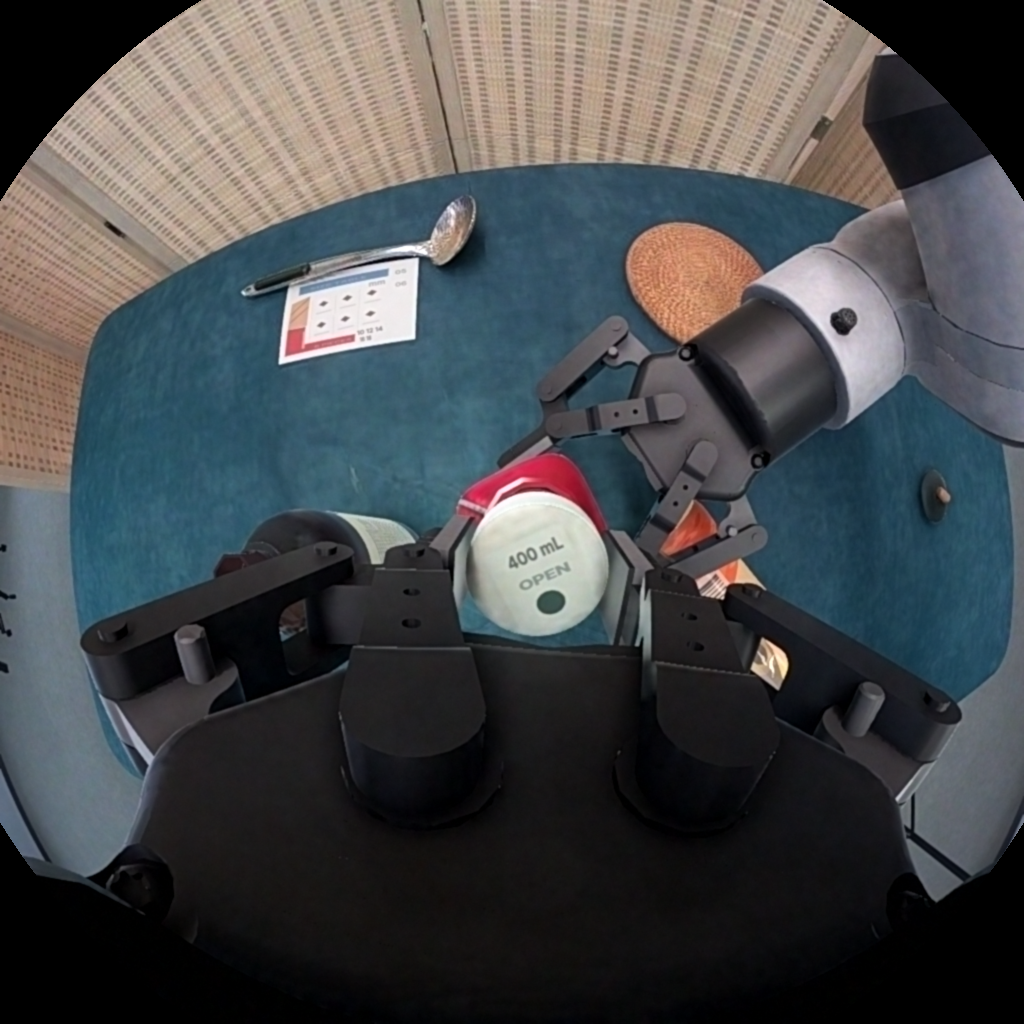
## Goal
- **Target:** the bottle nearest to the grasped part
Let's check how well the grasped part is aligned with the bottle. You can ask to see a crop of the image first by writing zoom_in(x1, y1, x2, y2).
zoom_in(450, 440, 680, 670)
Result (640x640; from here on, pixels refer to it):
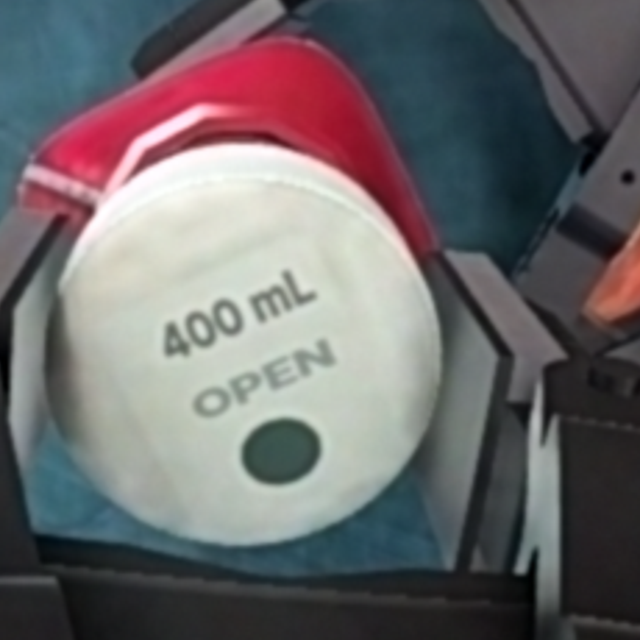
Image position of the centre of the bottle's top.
[235, 246]
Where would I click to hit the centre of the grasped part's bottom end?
[240, 319]
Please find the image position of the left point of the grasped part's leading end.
[63, 318]
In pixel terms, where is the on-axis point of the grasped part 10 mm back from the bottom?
[241, 349]
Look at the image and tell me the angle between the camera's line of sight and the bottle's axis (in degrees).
1
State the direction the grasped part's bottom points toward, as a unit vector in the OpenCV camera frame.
[0.05, -0.22, 0.97]
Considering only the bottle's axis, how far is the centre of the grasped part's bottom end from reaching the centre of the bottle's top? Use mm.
Can't tell exactly from nearly end-on: about 0 to 14 mm. A look from the side would settle it.
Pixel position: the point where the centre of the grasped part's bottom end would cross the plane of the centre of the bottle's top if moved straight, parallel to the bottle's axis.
[239, 316]
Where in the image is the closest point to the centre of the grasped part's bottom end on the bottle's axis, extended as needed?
[236, 245]
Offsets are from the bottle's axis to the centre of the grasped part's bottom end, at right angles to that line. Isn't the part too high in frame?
No
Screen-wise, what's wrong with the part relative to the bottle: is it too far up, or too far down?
It's too far down on the screen.
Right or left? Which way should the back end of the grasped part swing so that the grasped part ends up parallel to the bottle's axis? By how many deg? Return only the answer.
0 deg
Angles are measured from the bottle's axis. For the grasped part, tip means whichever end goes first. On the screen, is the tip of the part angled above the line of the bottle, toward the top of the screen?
Yes
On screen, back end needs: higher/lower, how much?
Higher, 16°
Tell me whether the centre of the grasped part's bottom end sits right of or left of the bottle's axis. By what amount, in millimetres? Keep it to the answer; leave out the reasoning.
0.5 mm right
